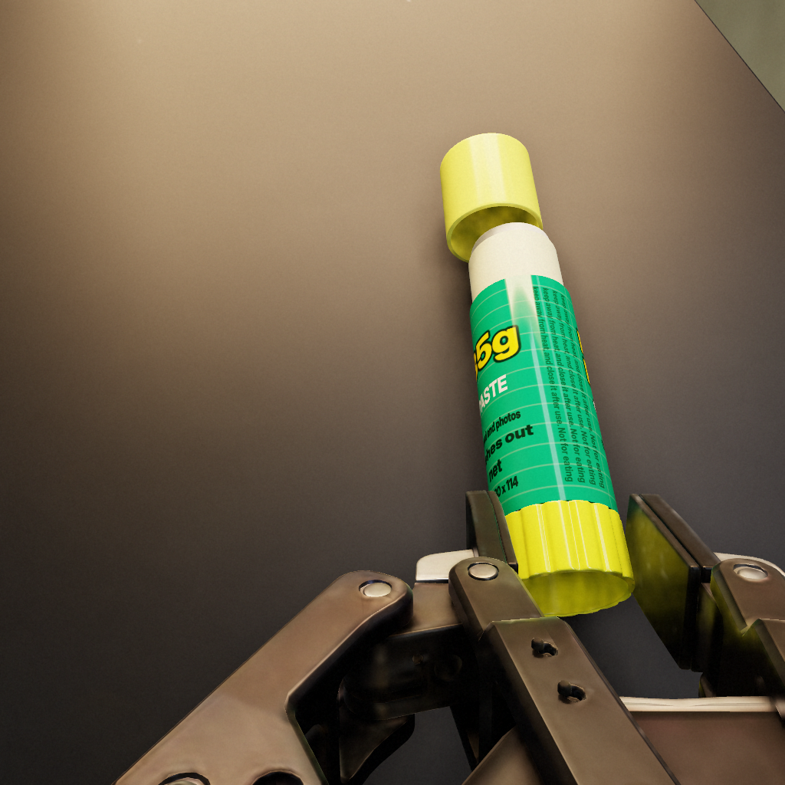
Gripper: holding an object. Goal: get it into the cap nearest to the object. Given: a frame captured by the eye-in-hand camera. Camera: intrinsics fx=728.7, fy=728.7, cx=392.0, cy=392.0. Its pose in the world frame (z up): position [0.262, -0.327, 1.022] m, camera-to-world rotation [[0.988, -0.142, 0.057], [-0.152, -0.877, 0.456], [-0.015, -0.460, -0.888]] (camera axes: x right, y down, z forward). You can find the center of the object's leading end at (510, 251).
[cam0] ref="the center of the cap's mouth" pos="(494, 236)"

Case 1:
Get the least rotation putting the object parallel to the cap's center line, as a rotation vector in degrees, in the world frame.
[8, -1, 2]
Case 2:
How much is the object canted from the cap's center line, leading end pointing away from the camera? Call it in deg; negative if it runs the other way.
9
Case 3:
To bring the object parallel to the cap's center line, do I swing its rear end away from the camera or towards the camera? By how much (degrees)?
Away, 9 degrees
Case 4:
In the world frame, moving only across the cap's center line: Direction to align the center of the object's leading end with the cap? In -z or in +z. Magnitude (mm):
+z, 0.8 mm
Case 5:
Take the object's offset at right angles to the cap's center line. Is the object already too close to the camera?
No
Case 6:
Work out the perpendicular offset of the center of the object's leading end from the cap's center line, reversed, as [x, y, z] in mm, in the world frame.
[-4.4, 0.4, 0.8]
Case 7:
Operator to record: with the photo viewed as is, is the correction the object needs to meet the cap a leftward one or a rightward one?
Leftward
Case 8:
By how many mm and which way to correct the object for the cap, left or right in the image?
4.1 mm left
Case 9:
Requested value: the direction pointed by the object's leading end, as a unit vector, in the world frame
[0.13, 0.98, -0.14]
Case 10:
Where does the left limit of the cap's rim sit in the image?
(451, 244)
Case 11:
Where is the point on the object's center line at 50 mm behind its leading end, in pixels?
(531, 380)
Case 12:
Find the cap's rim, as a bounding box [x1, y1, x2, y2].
[451, 206, 539, 262]
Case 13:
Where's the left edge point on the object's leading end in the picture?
(471, 259)
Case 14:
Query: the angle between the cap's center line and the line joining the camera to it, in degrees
52 degrees
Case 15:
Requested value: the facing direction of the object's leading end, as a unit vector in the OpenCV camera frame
[-0.02, -0.81, 0.58]
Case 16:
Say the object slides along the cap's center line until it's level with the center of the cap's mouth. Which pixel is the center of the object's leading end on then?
(508, 237)
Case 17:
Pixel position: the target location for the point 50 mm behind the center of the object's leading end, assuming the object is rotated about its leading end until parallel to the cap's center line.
(533, 394)
